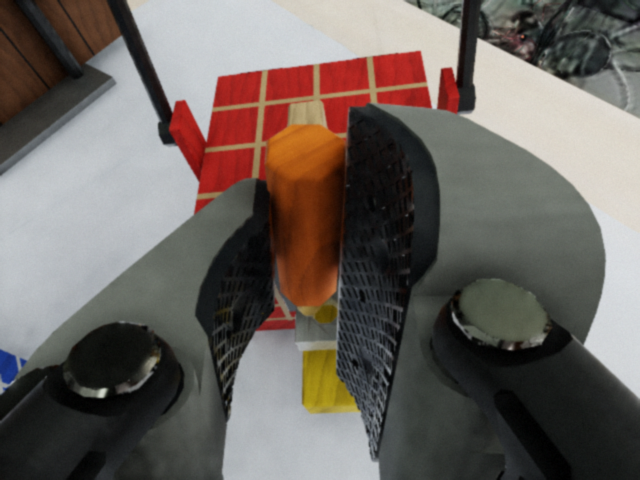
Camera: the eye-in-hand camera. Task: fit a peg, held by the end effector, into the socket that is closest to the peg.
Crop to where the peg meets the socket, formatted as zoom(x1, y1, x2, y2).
zoom(250, 230, 350, 330)
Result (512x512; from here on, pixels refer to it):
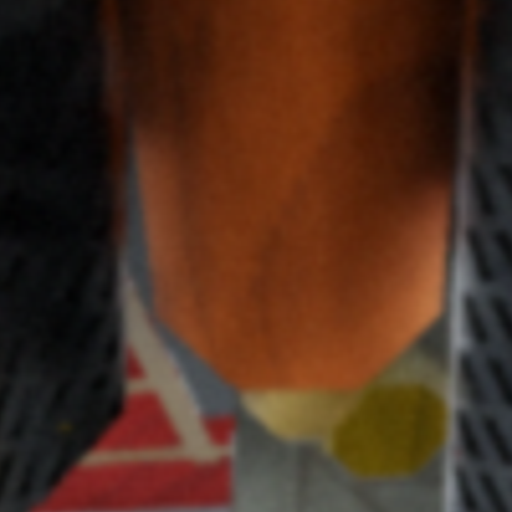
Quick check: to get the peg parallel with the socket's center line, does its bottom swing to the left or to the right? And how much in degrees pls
Right, 10°
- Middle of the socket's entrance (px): (382, 403)
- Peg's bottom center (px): (301, 415)
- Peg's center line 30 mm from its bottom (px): (295, 97)
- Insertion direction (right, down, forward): [0.15, 0.52, 0.84]
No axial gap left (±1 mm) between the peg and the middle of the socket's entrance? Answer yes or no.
Yes
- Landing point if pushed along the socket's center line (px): (303, 419)
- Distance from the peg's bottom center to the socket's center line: 4.3 mm
